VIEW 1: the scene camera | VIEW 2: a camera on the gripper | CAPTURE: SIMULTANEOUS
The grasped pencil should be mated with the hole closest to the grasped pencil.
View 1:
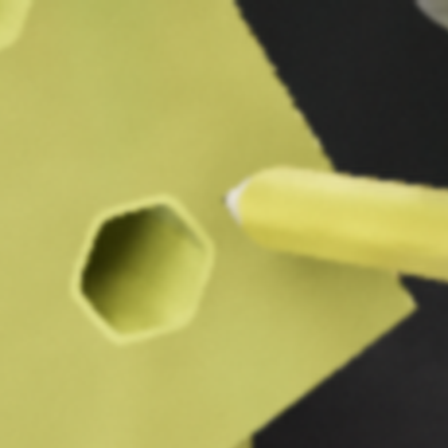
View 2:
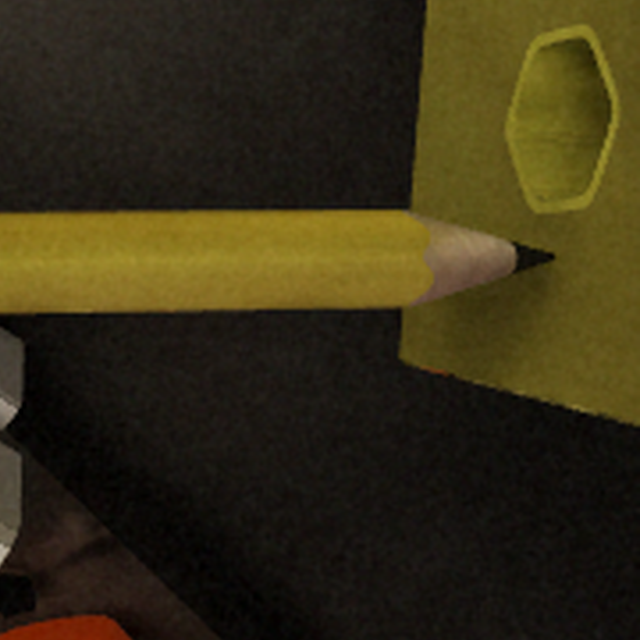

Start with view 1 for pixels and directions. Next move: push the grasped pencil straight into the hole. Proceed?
No. Swing the grasped pencil's tail end 11° down in the image, pivoting on its leading end. Move the grasped pencil 8 mm left and 6 mm down in the image. Then guide it straight in.
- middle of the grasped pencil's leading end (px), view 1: [224, 199]
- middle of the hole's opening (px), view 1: [143, 269]
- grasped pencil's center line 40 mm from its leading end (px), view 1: [395, 227]
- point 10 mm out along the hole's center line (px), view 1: [186, 298]
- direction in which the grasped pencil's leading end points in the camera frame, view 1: [-0.38, -0.12, 0.92]
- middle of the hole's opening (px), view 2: [560, 119]
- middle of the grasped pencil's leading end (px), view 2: [552, 257]
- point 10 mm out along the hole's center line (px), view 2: [421, 108]
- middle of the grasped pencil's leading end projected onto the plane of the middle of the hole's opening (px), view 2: [556, 257]
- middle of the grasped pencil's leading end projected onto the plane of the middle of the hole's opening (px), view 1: [223, 198]
